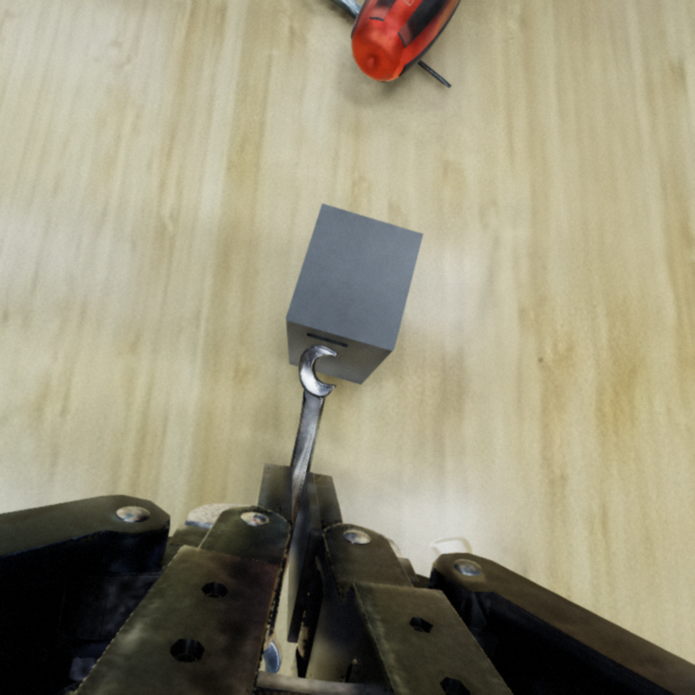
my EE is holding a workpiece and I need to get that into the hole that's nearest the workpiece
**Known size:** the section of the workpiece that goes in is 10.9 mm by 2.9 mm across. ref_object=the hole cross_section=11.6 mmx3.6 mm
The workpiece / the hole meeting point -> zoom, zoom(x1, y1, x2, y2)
zoom(190, 290, 370, 470)
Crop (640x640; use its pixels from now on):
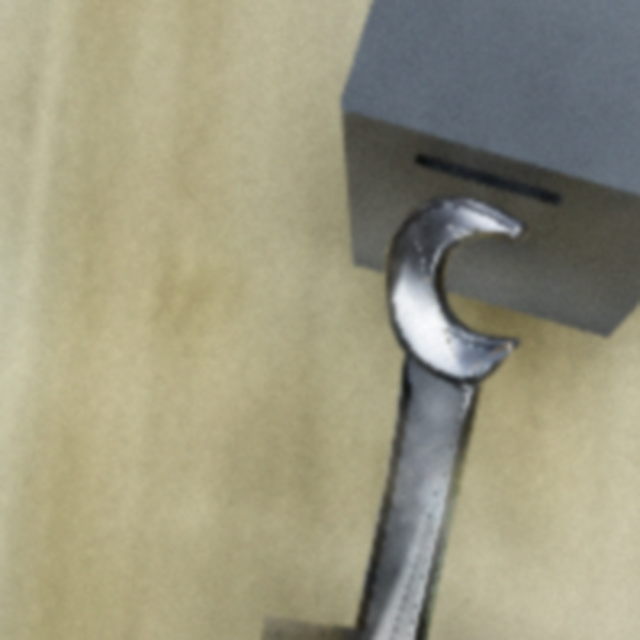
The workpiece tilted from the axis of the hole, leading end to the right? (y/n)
No
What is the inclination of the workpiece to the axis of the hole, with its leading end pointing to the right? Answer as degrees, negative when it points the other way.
-4
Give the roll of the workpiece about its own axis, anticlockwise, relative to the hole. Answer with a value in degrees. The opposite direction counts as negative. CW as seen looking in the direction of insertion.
9
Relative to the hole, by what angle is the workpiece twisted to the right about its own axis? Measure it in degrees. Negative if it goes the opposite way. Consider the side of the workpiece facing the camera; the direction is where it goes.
-9
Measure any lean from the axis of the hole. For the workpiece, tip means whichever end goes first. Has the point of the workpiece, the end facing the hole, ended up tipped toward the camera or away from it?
Toward the camera
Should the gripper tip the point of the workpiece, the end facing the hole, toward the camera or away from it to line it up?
Away from it
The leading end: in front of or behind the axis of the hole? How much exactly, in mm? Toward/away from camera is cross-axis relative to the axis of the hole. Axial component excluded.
In front, 3.6 mm
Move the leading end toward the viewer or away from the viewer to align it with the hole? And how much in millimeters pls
Away, 3.6 mm
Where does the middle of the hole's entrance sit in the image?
(489, 179)
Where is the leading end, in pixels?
(477, 198)
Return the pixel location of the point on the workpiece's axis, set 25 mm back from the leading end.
(406, 535)
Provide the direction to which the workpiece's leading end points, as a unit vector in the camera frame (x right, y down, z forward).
[0.21, -0.98, -0.01]
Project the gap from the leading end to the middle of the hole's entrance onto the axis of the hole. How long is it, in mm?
2.5 mm
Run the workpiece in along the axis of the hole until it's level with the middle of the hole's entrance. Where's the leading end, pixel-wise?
(487, 166)
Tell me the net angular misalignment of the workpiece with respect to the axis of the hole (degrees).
15°
